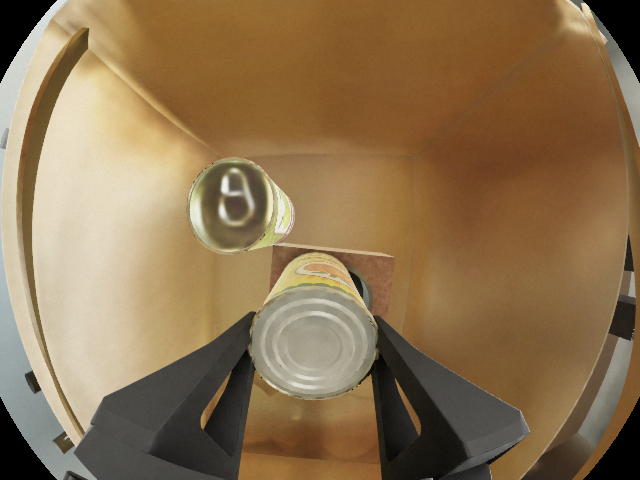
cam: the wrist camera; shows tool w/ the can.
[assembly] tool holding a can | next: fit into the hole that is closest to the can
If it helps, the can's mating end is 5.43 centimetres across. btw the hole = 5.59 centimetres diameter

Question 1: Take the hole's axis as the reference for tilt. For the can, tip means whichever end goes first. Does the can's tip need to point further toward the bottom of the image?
Yes

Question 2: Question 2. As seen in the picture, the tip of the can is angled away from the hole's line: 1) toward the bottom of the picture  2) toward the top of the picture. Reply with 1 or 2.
2

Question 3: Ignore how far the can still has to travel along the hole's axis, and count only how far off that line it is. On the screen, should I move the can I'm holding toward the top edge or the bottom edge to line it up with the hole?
bottom

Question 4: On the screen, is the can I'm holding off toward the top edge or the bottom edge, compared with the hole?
top

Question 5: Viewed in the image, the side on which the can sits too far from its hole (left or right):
Left
